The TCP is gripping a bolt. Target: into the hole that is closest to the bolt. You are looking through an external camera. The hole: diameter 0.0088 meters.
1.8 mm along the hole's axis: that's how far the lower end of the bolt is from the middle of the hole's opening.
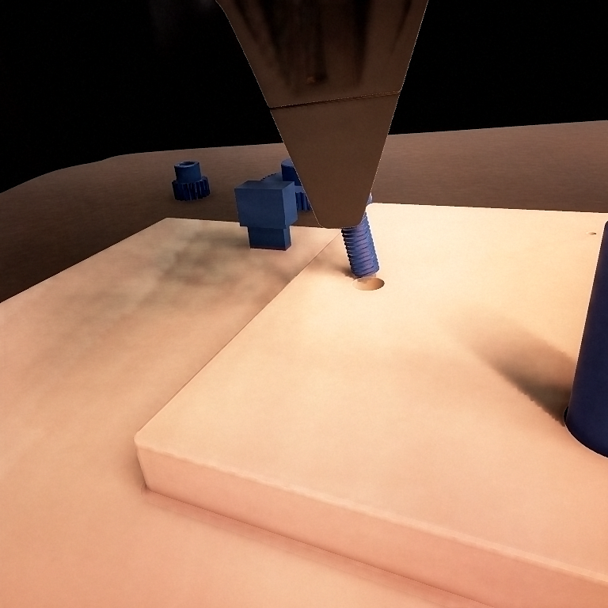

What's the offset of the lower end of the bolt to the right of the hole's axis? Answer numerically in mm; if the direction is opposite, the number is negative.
-0.6

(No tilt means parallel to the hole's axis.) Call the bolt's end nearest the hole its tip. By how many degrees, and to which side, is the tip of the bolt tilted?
11.1° to the right

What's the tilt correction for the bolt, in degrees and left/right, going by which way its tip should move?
11.1° left

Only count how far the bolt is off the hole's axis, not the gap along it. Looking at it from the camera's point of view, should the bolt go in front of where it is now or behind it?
front

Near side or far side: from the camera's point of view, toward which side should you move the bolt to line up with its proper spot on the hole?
Near side

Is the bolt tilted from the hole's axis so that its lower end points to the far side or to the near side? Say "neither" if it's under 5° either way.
neither
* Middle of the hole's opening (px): (368, 283)
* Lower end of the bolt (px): (365, 270)
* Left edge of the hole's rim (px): (352, 283)
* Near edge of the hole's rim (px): (368, 290)
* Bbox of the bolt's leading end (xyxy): [352, 263, 379, 277]
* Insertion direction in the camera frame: [0.08, 0.88, 0.46]
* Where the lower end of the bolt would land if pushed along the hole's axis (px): (365, 275)
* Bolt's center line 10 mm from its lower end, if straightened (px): (364, 238)
